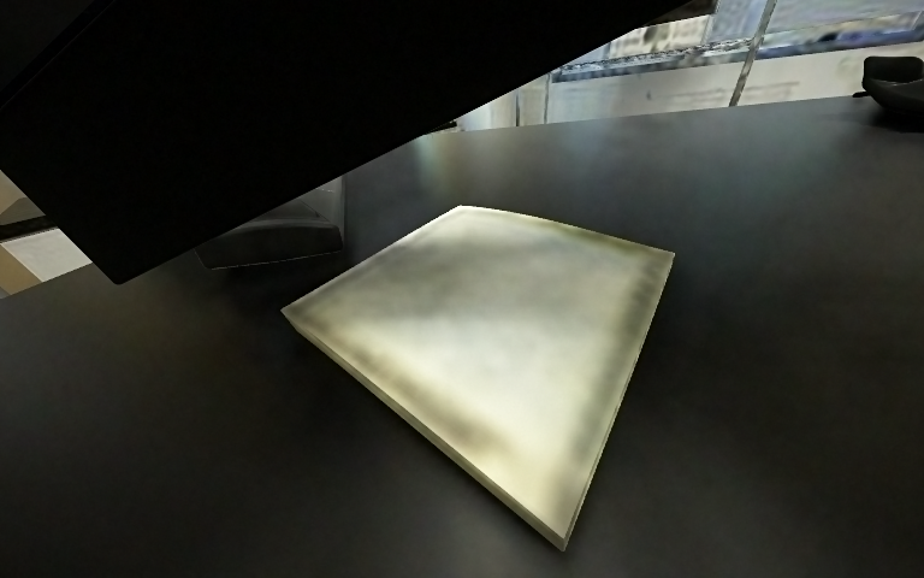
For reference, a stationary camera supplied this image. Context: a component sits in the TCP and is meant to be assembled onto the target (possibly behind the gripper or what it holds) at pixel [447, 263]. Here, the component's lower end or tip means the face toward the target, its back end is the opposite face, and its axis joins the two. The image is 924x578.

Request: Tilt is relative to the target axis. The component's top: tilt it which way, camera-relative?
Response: Toward the camera.

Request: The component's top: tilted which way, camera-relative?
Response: Away from the camera.

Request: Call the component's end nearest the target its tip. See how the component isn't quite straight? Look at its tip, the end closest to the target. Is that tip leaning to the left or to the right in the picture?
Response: Right

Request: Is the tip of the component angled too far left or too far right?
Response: Too far right

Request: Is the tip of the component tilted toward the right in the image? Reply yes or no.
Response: yes
